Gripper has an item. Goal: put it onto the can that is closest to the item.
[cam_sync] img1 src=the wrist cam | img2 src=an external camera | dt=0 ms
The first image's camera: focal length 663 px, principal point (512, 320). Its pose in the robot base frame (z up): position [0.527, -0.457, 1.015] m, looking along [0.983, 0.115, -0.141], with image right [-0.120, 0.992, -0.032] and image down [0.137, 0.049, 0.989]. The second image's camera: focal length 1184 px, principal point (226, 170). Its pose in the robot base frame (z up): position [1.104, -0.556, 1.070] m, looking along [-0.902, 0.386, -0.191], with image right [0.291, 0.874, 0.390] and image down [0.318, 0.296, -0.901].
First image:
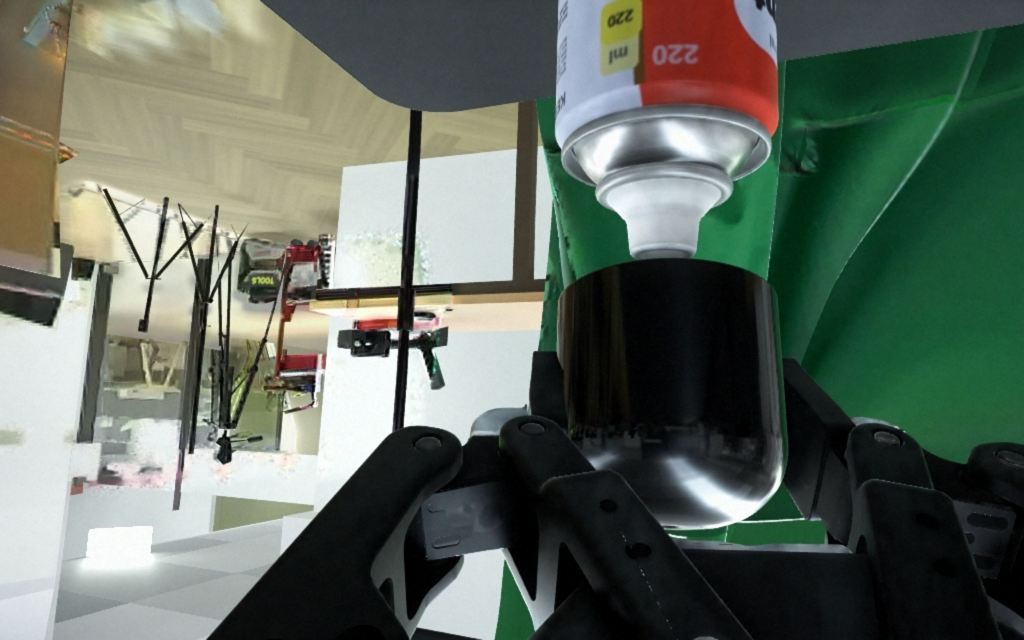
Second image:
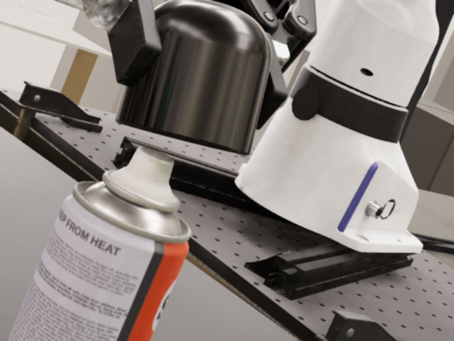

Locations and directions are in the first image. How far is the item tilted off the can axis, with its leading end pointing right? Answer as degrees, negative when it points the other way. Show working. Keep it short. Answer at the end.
Leading end at (663, 307)
50 mm back along its center line: (668, 512)
If it were straight, that would be at (664, 512)
The difference has a component of 4.0 px right
At about 4.43 px/mm, that's 4.0 / 4.43 = 0.9 mm
Its tail end leans asin(0.9 / 50) = 1° that way, so its leading end points left
Answer: -1

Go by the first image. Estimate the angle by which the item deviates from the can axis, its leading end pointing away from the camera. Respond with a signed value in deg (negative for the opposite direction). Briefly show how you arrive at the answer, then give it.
If it were straight, the item would be seen about 81° from end-on
It's seen about 66° from end-on
Its tail end leans 81 - 66 = 15° towards the camera, so its leading end points away from the camera
Answer: 15

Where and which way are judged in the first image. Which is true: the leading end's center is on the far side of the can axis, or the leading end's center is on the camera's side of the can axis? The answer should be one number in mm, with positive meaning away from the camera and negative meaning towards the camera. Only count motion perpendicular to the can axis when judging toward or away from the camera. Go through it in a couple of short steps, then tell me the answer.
The first image: leading end at (663, 307), can at (662, 255)
The second image: leading end at (182, 138), can at (156, 153)
Let g be the gap along the axis, d the offset away from the first image's camera, and s the offset to the right in the first image
s ≈ 0.3 mm
In the first image it looks 13.1 mm out along the axis: 0.97 g + 0.24 d = 13.1
In the second image it looks 6.8 mm across the axis (right is positive): 0.63 d + 0.77 s = 6.8
Solving: g = 10.9 mm, d = 10.4 mm
Answer: 10.4

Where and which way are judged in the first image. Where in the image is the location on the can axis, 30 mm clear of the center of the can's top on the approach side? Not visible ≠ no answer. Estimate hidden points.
(662, 381)

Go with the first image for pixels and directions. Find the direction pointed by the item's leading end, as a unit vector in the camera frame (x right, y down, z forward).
[0.07, -0.92, 0.39]

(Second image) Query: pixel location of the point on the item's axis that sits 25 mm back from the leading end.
(198, 75)

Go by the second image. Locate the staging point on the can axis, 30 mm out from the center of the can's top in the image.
(185, 83)

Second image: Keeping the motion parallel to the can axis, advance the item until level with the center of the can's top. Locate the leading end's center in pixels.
(171, 164)

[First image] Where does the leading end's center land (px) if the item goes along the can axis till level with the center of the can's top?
(663, 265)

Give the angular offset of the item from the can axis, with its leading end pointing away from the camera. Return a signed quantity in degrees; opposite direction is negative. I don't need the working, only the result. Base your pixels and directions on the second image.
-12

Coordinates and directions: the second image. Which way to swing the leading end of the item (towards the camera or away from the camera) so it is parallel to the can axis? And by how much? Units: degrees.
12° away
